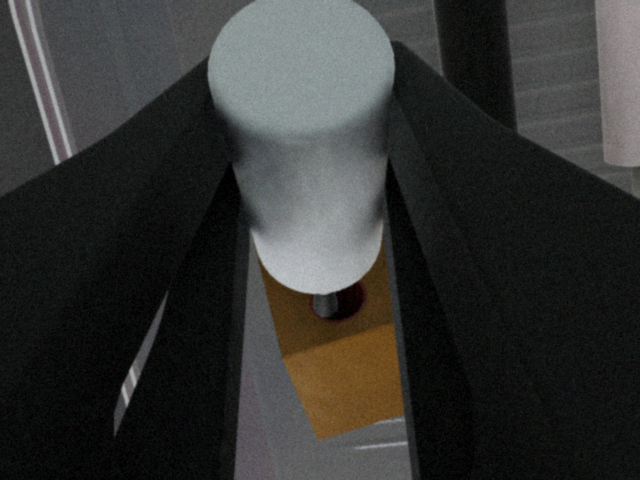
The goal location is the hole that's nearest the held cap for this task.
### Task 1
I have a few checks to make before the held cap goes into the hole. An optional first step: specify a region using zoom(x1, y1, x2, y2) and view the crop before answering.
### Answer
zoom(210, 130, 490, 410)
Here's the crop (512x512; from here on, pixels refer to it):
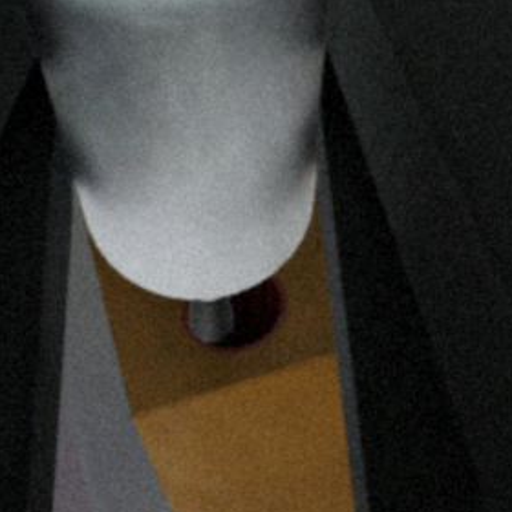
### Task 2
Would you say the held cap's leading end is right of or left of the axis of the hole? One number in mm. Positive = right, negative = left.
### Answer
-2.6
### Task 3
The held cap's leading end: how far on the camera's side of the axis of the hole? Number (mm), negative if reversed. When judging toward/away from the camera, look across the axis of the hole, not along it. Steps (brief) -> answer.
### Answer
Leading end at [212, 321], hole at [234, 307]
Gap along the axis ≈ 5.6 mm
Pushed straight in, it lands at [221, 351]
Its miss has a component of 38.8 px towards the camera
Scale that way ≈ 7.84 px/mm
Offset = 38.8 / 7.84 = 4.9 mm
Answer: 4.9
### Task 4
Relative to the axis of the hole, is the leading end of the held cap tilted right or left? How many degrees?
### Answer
left, 4 degrees
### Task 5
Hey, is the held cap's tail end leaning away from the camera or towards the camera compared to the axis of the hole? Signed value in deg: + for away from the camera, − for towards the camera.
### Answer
-16
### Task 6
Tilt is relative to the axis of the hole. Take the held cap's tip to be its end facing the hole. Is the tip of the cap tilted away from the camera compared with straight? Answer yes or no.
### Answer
yes
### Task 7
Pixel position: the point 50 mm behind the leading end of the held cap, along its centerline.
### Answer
[186, 73]
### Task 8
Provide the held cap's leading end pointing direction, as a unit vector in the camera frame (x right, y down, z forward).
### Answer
[0.04, 0.42, 0.91]
